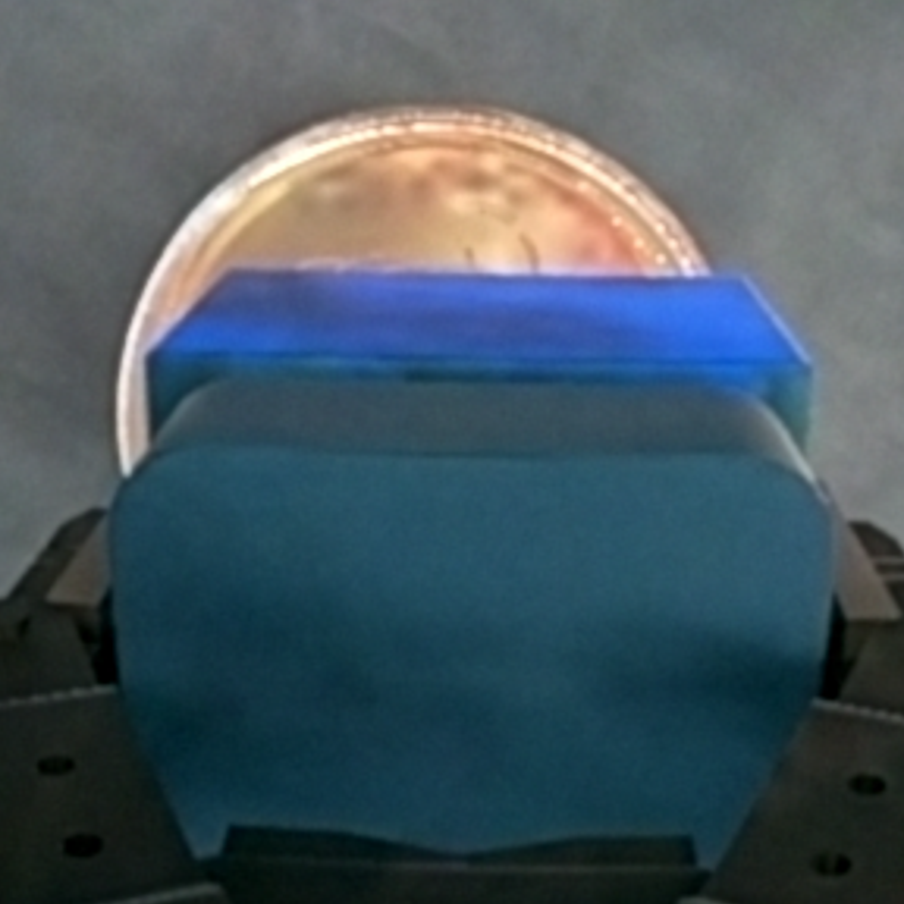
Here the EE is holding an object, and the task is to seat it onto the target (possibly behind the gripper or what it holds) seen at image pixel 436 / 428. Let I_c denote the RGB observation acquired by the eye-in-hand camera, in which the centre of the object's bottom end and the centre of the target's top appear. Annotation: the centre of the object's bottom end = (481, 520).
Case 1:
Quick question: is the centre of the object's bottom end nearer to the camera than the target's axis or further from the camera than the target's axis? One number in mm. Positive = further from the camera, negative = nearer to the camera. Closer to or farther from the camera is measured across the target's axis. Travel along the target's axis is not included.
9.7
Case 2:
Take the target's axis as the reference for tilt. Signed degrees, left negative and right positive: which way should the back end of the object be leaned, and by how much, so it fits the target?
+8.9°
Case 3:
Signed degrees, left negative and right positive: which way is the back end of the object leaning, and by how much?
-8.9°
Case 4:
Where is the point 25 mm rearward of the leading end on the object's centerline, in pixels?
(476, 610)
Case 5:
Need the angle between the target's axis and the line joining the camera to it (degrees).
15.7
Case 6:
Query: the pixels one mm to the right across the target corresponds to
7.7
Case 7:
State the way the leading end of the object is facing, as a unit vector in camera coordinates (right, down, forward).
[0.04, -0.16, 0.99]
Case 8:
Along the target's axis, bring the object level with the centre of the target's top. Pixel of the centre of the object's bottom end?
(470, 491)
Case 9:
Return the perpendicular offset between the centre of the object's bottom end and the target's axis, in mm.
9.8
